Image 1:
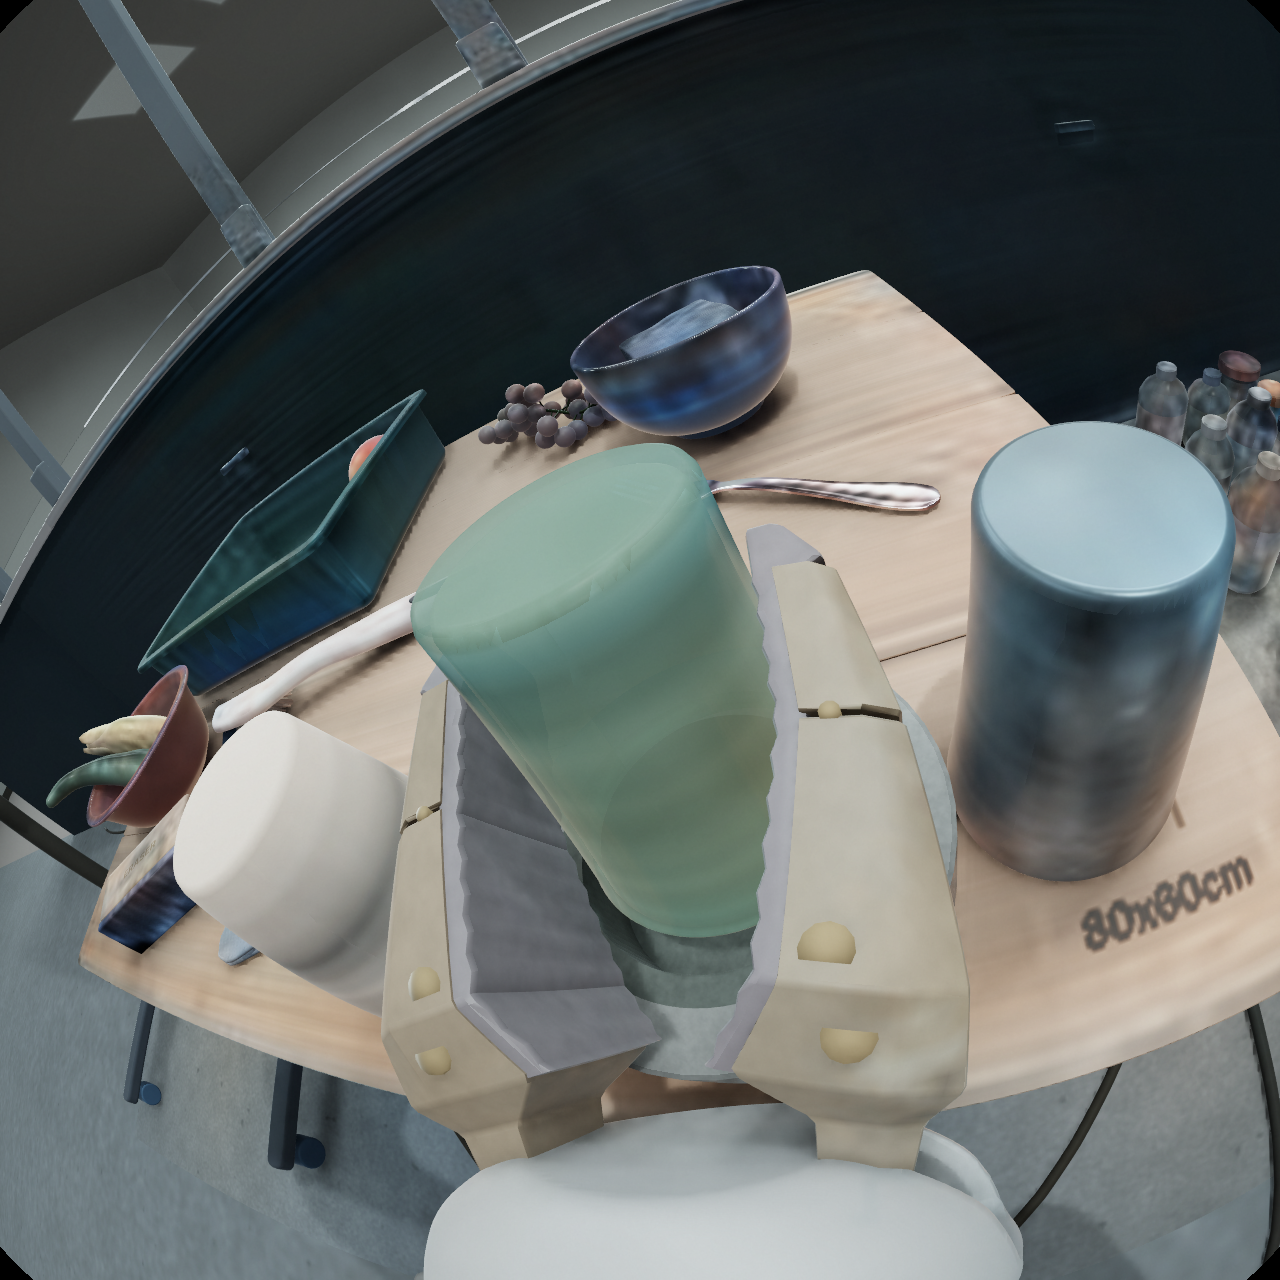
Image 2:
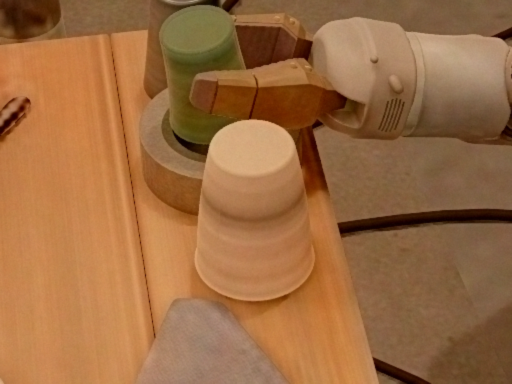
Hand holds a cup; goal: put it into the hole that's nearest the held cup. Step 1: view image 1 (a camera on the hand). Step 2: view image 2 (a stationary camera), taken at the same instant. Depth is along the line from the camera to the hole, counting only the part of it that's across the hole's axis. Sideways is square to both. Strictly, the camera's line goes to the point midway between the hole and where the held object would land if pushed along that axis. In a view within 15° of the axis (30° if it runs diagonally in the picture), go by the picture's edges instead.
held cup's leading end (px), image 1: [718, 808]
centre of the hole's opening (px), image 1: [707, 834]
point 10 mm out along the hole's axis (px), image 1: [692, 818]
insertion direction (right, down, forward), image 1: [0.44, 0.63, 0.64]
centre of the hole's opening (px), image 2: [220, 124]
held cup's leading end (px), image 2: [214, 114]
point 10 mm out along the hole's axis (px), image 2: [219, 114]
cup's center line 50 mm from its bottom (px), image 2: [204, 63]
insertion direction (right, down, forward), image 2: [0.01, 0.73, 0.68]
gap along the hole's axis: 6.5 mm
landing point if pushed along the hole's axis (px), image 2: [215, 120]
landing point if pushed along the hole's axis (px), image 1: [727, 819]
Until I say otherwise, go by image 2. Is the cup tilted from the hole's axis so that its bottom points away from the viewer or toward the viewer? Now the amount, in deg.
away, 1 degree
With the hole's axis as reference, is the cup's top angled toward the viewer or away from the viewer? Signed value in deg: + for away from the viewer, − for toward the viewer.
-1
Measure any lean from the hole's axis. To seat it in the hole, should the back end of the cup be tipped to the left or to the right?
right
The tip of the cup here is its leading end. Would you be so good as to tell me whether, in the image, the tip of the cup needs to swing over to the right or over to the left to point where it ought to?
It needs to swing 8° over to the left.
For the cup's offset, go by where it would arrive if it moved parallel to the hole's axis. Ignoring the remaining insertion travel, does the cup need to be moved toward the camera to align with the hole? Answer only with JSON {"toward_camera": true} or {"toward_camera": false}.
{"toward_camera": true}
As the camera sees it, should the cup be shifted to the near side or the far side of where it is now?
the near side
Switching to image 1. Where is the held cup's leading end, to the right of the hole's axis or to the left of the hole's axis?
right
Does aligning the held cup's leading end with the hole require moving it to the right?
no
